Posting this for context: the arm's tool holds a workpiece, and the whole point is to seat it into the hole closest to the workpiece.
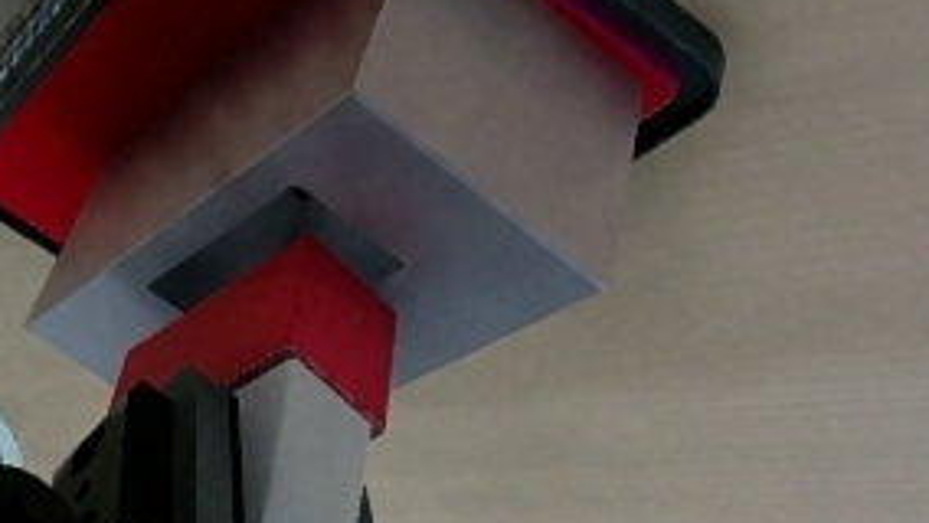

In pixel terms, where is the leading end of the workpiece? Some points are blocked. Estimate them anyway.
[258, 334]

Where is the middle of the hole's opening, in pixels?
[269, 277]

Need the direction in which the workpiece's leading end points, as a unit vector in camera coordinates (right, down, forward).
[0.13, -0.58, 0.80]

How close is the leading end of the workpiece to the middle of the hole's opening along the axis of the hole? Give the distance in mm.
5.9 mm

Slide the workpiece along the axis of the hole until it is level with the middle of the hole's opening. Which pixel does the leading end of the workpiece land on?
[270, 302]

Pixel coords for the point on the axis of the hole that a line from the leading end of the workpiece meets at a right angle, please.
[257, 309]

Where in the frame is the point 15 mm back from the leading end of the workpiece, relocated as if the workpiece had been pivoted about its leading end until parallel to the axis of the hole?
[226, 422]

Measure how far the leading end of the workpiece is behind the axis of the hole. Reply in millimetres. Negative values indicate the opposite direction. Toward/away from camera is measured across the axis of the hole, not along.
5.6

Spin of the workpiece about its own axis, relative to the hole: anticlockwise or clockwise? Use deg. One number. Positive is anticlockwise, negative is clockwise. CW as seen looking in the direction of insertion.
-7.2

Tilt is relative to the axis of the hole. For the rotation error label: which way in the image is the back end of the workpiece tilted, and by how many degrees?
Right, 5.4°

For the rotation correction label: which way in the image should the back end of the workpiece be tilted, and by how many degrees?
Left, 5.4°

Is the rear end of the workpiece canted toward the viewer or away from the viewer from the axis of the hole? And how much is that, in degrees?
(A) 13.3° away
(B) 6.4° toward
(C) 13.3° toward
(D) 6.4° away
C

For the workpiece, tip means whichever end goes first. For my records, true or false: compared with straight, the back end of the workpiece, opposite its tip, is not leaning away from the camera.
True
